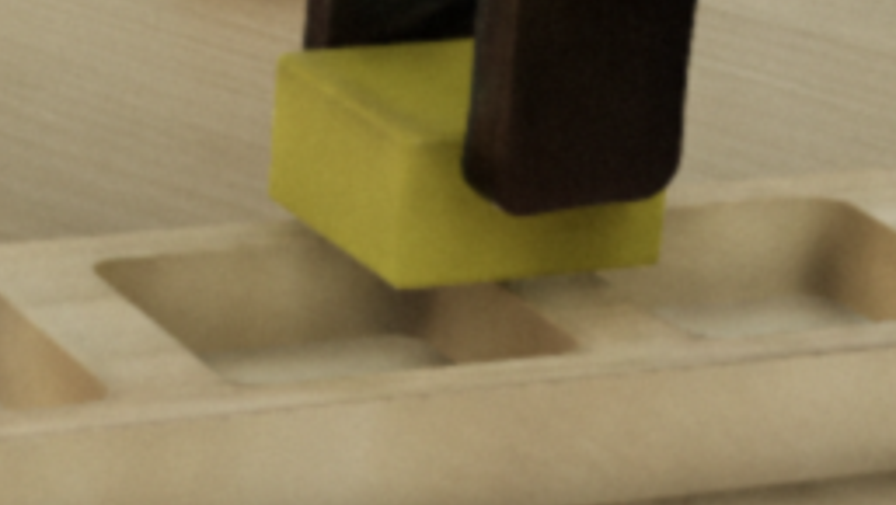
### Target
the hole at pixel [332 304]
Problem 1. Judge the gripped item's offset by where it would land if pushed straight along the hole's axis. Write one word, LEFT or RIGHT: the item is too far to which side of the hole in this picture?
RIGHT
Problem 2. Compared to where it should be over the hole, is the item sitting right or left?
right
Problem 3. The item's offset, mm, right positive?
12.7 mm
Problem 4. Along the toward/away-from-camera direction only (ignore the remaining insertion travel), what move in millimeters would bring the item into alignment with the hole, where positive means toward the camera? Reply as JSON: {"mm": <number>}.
{"mm": 22.6}
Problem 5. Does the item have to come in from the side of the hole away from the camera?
Yes
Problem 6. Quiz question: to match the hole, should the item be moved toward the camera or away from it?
Toward it
